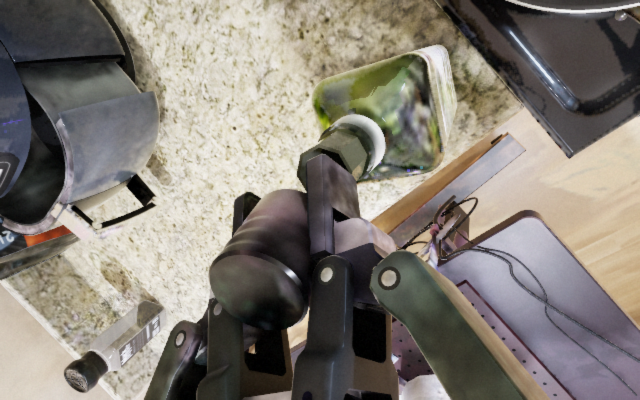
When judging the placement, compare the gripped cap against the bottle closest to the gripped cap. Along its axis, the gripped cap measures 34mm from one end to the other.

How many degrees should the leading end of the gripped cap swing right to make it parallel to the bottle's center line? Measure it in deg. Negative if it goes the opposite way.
+5
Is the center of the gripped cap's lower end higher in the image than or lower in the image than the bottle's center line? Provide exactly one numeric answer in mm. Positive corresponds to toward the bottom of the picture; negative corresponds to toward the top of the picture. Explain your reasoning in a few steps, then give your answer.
Leading end at x=294, y=226, bottle at x=323, y=173
Gap along the axis ≈ 33.8 mm
Pushed straight on, it lands at x=326, y=192
Its miss has a component of 19.1 px toward the bottom of the picture
Scale that way ≈ 2.18 px/mm
Offset = 19.1 / 2.18 = 8.8 mm
So: +8.8
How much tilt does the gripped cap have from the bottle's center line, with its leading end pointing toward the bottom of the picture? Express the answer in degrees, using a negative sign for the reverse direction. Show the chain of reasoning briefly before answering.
Leading end at x=294, y=226
30 mm back along its center line: x=262, y=284
If it were straight, that would be at x=252, y=271
The difference has a component of 12.6 px toward the bottom of the picture
At about 2.88 px/mm, that's 12.6 / 2.88 = 4.4 mm
Its back end leans asin(4.4 / 30) = 8° that way, so its leading end points toward the top of the picture
So: -8
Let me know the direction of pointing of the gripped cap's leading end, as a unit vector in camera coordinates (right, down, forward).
[0.27, -0.51, 0.82]
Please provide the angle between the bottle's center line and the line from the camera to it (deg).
27°
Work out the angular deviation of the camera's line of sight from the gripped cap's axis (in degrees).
40°
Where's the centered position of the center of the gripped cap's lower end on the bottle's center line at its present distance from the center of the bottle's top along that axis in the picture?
x=290, y=203
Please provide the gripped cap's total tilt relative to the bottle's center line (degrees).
10°
